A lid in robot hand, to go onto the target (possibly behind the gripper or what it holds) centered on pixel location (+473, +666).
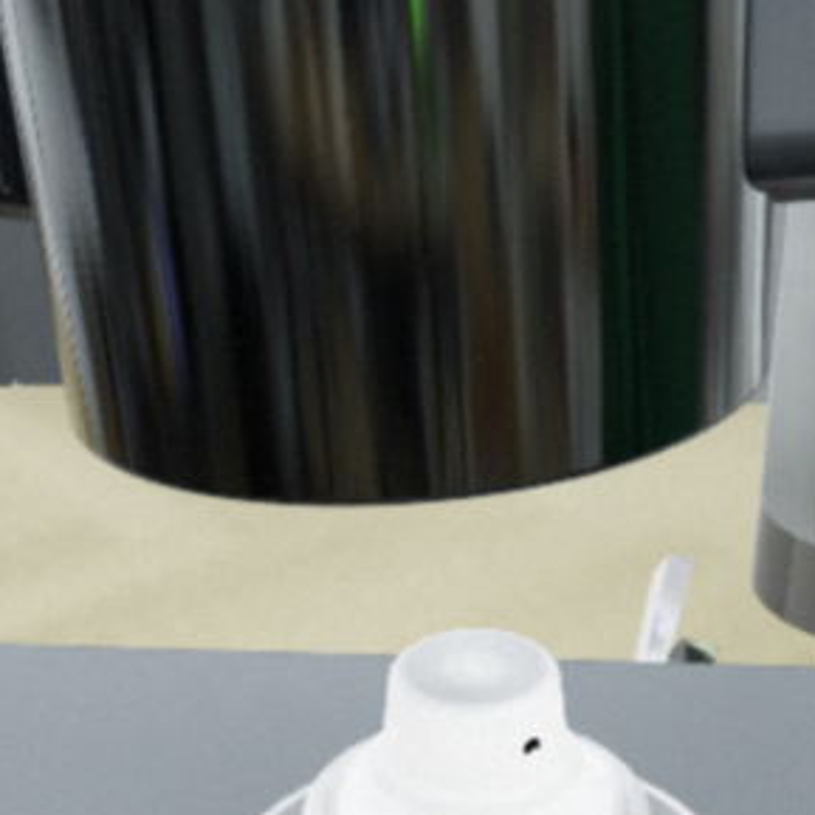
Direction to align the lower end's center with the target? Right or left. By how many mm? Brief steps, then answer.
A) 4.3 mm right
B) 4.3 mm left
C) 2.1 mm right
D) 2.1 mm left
Lower end at (415, 372), target at (473, 666)
Gap along the axis ≈ 28.5 mm
Pushed straight on, it lands at (424, 693)
Its miss has a component of 49.5 px left
Scale that way ≈ 11.54 px/mm
Offset = 49.5 / 11.54 = 4.3 mm
So: A

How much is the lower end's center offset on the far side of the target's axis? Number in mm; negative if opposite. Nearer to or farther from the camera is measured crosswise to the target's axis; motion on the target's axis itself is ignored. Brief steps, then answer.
Lower end at (415, 372), target at (473, 666)
Gap along the axis ≈ 28.5 mm
Pushed straight on, it lands at (424, 693)
Its miss has a component of 25.2 px toward the camera
Scale that way ≈ 5.98 px/mm
Offset = 25.2 / 5.98 = 4.2 mm
So: -4.2

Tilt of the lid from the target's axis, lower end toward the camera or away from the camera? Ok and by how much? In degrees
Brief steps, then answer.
If it were straight, the lid would be seen about 68° from end-on
It's seen about 72° from end-on
Its top leans 72 - 68 = 4° away from the camera, so its lower end points toward the camera
So: Toward, 4 degrees

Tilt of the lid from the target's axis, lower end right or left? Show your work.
Lower end at (415, 372)
20 mm back along its center line: (394, 90)
If it were straight, that would be at (407, 93)
The difference has a component of 14.2 px left
At about 14.34 px/mm, that's 14.2 / 14.34 = 1.0 mm
Its top leans asin(1.0 / 20) = 3° that way, so its lower end points right
So: Right
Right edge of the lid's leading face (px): (765, 345)
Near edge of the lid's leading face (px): (411, 505)
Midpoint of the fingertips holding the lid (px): (387, 249)
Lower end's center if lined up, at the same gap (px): (471, 349)
